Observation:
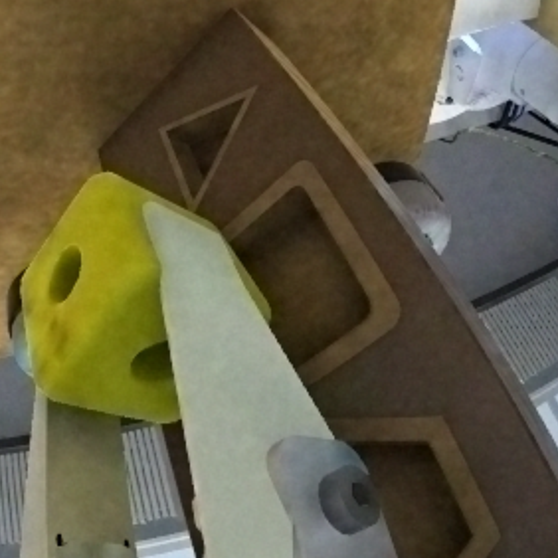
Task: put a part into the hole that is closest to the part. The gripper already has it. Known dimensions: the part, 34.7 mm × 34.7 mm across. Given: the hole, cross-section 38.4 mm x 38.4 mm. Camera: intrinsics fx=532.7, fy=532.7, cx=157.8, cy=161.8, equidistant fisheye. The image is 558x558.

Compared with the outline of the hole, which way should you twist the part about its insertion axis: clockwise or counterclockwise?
Twist it clockwise.

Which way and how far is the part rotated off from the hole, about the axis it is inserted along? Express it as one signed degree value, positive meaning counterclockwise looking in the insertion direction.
+11°

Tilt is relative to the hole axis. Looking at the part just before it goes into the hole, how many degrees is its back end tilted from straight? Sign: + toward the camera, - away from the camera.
-5°

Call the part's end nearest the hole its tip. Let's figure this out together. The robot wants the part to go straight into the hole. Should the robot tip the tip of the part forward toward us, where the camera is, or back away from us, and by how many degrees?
Back away from us, 5 degrees.

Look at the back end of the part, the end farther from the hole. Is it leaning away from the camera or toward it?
Away

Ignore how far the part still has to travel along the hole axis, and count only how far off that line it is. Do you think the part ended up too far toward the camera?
No

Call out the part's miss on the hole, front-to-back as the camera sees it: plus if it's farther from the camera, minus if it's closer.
+9 mm

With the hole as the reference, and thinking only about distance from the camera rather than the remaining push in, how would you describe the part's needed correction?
Closer to the camera

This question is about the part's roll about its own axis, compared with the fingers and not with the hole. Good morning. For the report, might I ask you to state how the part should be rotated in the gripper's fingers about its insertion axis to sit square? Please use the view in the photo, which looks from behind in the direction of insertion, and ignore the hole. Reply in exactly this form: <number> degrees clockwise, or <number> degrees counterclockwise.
12 degrees clockwise

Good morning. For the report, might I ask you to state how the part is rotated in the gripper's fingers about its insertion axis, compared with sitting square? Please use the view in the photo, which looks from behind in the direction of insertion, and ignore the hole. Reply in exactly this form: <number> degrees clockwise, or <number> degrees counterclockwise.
12 degrees counterclockwise

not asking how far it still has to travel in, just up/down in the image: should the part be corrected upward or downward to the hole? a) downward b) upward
b

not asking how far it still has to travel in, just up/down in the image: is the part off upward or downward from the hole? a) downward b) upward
a
